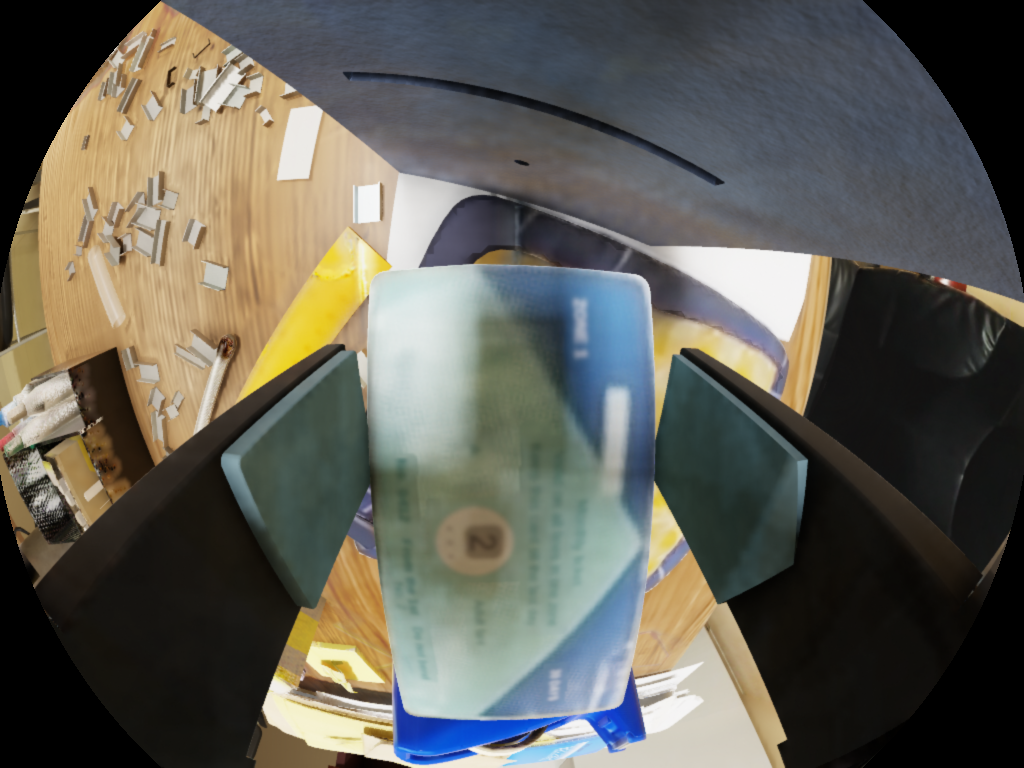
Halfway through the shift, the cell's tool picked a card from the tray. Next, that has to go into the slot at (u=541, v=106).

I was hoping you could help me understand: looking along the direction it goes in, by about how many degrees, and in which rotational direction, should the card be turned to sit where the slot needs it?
3° clockwise

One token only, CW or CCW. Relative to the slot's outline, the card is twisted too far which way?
CCW

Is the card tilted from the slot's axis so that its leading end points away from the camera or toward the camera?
Away

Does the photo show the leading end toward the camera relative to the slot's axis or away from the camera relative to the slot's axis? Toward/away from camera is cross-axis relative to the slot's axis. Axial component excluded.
Away

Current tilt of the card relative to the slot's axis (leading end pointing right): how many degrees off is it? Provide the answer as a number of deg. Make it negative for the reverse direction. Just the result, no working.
-15

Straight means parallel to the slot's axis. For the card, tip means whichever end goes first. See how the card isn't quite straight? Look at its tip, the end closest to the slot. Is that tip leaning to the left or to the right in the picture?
Left

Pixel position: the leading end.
(511, 264)

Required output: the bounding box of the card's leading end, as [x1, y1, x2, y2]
[377, 263, 640, 272]

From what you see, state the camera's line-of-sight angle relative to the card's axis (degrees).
70

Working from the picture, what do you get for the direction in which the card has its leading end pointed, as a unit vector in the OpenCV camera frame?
[0.00, -1.00, 0.02]

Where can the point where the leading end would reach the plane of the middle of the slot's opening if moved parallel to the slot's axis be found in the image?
(545, 153)

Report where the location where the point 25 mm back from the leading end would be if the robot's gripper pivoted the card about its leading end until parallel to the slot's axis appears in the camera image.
(482, 371)
